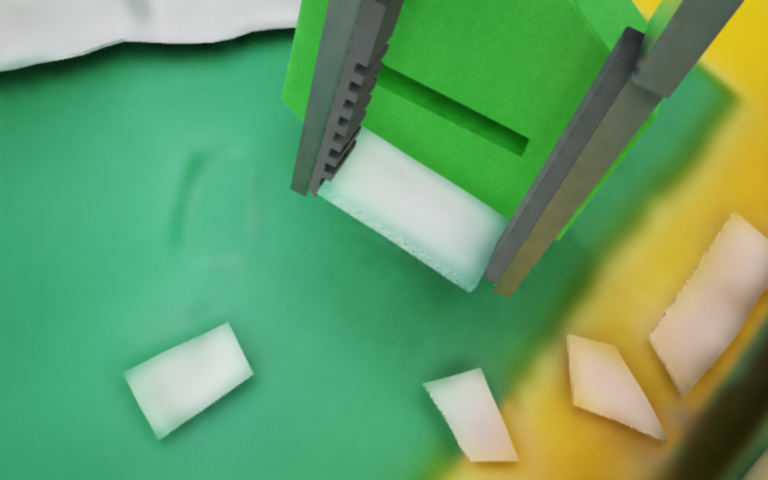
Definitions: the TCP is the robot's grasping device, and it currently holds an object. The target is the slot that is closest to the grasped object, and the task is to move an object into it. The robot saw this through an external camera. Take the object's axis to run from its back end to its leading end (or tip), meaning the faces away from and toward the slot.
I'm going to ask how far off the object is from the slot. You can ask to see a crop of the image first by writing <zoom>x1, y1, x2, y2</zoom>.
<zoom>290, 0, 690, 400</zoom>
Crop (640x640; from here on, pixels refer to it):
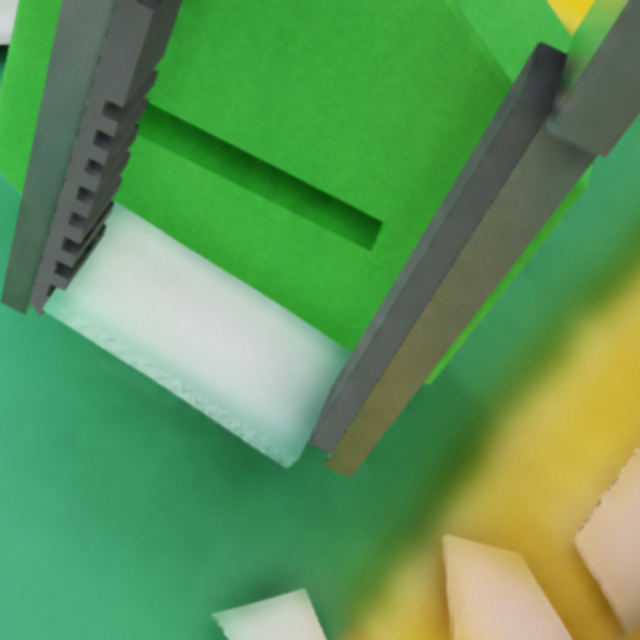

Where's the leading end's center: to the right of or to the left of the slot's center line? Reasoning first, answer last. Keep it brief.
Leading end at (230, 280), slot at (251, 173)
Gap along the axis ≈ 20.9 mm
Pushed straight in, it lands at (280, 186)
Its miss has a component of 31.2 px right
Scale that way ≈ 6.92 px/mm
Offset = 31.2 / 6.92 = 4.5 mm
Final answer: right

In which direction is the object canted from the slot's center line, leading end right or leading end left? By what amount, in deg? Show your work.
Leading end at (230, 280)
20 mm back along its center line: (177, 383)
If it were straight, that would be at (176, 385)
The difference has a component of 0.2 px right
At about 8.05 px/mm, that's 0.2 / 8.05 = 0.0 mm
Its back end leans asin(0.0 / 20) = 0° that way
Final answer: 0°

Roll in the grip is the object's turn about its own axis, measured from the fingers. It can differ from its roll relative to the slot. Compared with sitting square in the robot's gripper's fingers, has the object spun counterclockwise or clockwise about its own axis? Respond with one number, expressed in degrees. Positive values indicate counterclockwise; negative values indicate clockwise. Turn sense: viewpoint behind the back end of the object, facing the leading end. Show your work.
Across its leading end, its midline runs from (113, 201) to (345, 357)
Square in the fingers, that would run from (104, 219) to (358, 342)
So it's rolled about 11° clockwise
Final answer: -11

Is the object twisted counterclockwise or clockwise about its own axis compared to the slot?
clockwise

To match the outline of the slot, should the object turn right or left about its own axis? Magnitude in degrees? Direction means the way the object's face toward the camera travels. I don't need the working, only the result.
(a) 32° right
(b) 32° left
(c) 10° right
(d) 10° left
d
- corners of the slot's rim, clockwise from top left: (130, 93), (388, 223), (370, 252), (119, 125)
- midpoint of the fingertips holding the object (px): (192, 353)
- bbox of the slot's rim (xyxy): [119, 93, 388, 252]
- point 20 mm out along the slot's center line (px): (202, 262)
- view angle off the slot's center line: 42°
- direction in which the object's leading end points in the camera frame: [0.37, -0.69, 0.62]
